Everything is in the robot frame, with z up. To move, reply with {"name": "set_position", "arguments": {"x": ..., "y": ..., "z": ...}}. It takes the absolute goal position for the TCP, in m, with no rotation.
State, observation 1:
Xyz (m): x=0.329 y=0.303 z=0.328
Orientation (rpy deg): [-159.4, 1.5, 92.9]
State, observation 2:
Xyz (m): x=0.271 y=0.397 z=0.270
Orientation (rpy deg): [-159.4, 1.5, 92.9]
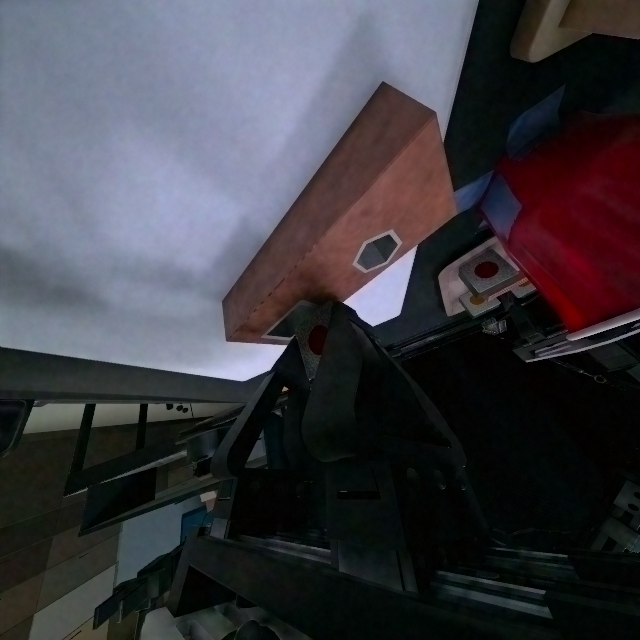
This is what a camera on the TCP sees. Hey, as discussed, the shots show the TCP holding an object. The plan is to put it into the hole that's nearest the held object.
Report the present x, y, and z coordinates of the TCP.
x=0.271 y=0.397 z=0.270

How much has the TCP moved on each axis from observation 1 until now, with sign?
x=-0.058 y=0.094 z=-0.058
